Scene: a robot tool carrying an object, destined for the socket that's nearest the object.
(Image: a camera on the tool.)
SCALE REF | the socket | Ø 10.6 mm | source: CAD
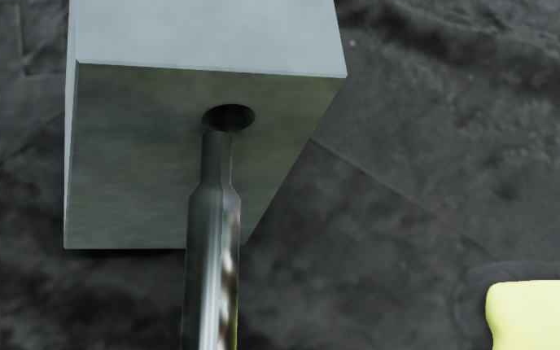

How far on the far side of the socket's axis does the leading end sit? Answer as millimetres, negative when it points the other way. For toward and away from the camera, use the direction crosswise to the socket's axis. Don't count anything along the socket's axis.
+2.8
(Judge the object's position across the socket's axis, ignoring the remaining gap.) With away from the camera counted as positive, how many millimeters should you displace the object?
-2.8 mm
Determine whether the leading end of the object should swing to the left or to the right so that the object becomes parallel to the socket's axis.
left
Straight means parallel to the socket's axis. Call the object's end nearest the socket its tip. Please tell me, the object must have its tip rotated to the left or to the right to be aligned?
To the left.
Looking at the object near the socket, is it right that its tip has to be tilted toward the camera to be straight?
No
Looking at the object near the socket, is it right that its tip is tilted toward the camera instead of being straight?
Yes
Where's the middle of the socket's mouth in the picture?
[228, 118]
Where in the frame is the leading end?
[217, 136]
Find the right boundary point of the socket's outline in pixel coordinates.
[255, 116]
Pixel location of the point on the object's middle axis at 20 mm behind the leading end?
[213, 234]
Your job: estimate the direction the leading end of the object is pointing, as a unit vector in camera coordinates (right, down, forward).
[0.02, -0.94, 0.33]
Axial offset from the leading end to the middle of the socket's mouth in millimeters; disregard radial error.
2.2 mm
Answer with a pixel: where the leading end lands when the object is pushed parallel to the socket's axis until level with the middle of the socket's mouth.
[216, 127]
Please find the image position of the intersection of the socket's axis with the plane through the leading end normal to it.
[229, 128]
